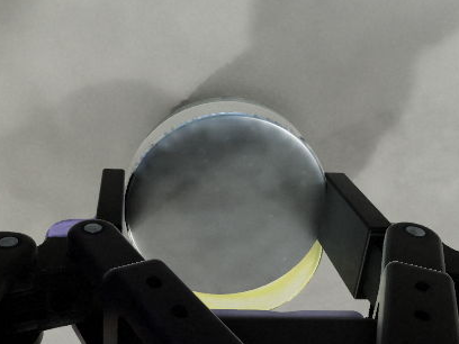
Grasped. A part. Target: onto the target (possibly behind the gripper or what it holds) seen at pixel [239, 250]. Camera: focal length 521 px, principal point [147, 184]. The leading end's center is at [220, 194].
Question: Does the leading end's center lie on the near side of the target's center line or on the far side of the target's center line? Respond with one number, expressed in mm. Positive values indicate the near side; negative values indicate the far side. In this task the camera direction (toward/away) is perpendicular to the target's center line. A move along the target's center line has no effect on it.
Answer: 23.4
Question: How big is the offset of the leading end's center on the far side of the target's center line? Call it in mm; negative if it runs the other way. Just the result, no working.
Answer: -23.4
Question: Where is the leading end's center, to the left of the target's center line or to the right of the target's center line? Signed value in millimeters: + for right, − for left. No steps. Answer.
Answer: -1.3
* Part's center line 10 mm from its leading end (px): [224, 207]
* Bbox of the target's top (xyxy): [156, 173, 324, 317]
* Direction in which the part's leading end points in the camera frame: [0.00, -0.40, 0.91]
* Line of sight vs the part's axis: 26 degrees
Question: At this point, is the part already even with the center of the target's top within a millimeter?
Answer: Yes
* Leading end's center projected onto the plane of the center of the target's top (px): [220, 193]
